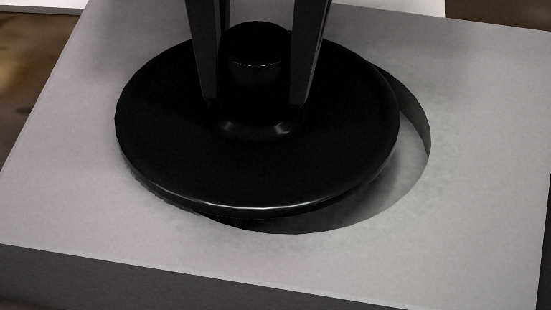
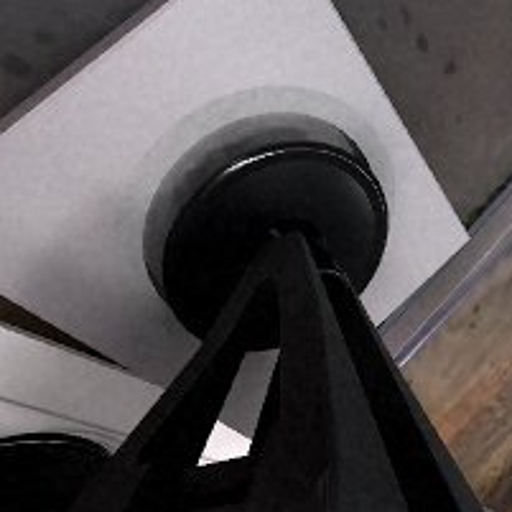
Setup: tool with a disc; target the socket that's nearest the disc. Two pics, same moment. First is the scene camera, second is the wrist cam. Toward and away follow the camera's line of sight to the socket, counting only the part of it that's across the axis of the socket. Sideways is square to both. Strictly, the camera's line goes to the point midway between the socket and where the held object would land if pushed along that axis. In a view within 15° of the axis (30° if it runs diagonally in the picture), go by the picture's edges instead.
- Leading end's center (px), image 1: [257, 122]
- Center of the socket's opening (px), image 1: [287, 132]
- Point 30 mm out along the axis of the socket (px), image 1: [288, 43]
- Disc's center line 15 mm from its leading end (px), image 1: [257, 78]
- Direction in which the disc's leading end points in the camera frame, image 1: [0.00, 0.75, 0.66]
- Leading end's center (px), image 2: [284, 249]
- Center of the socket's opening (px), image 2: [272, 229]
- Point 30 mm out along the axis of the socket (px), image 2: [310, 283]
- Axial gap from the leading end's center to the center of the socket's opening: 0.7 mm
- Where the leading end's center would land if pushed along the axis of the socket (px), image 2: [283, 248]
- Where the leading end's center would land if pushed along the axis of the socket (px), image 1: [257, 124]

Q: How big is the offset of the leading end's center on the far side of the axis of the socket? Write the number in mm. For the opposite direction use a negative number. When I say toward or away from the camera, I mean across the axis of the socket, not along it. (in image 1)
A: 3.2

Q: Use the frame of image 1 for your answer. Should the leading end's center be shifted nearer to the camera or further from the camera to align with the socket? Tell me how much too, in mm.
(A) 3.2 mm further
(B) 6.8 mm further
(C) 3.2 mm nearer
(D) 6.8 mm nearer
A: C

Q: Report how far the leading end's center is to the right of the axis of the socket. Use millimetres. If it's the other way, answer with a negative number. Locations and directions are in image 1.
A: -7.9

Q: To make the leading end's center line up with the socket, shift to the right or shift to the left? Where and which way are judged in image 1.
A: Right

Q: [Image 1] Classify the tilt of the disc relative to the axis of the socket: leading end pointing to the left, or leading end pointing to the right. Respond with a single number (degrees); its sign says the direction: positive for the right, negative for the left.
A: 1

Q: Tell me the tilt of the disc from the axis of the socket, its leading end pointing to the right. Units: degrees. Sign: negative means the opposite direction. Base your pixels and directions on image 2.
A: 0
